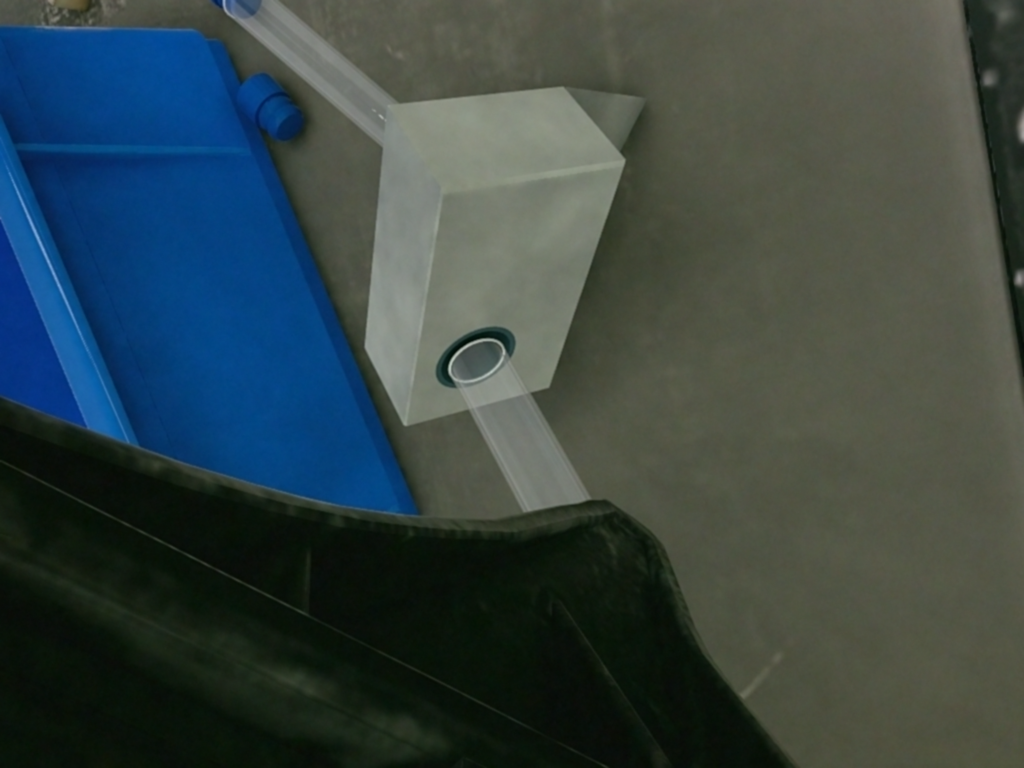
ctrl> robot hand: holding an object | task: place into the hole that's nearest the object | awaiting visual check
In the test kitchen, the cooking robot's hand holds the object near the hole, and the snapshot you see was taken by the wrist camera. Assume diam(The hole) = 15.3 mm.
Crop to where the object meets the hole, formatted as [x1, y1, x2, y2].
[370, 260, 630, 520]
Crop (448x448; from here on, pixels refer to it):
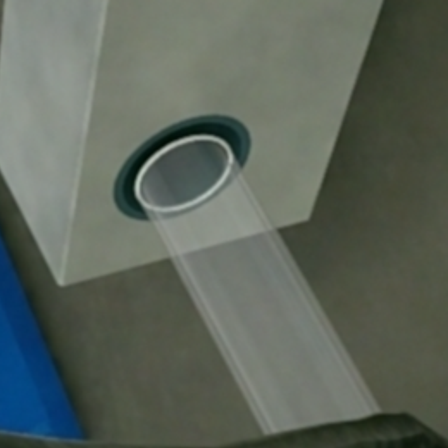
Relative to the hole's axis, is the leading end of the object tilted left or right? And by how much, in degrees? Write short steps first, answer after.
Leading end at (183, 173)
30 mm back along its center line: (295, 374)
If it were straight, that would be at (303, 376)
The difference has a component of 6.1 px left
At about 9.5 px/mm, that's 6.1 / 9.5 = 0.6 mm
Its tail end leans asin(0.6 / 30) = 1° that way, so its leading end points right
So: 1° right
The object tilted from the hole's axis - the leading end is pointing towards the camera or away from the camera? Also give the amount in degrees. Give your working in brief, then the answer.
If it were straight, the object would be seen about 56° from end-on
It's seen about 53° from end-on
Its tail end leans 56 - 53 = 3° towards the camera, so its leading end points away from the camera
So: 3° away
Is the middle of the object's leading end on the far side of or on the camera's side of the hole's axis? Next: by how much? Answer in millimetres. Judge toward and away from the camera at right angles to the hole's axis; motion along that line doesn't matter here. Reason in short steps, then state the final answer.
Leading end at (183, 173), hole at (182, 169)
Gap along the axis ≈ 0.8 mm
Pushed straight in, it lands at (180, 168)
Its miss has a component of 2.1 px towards the camera
Scale that way ≈ 4.83 px/mm
Offset = 2.1 / 4.83 = 0.4 mm
So: 0.4 mm to the camera's side
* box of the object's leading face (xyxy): [135, 135, 231, 209]
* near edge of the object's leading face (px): (167, 145)
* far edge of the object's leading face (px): (199, 199)
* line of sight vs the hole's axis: 56°
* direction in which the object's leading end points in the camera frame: [-0.41, -0.72, 0.56]
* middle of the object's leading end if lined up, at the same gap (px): (185, 174)
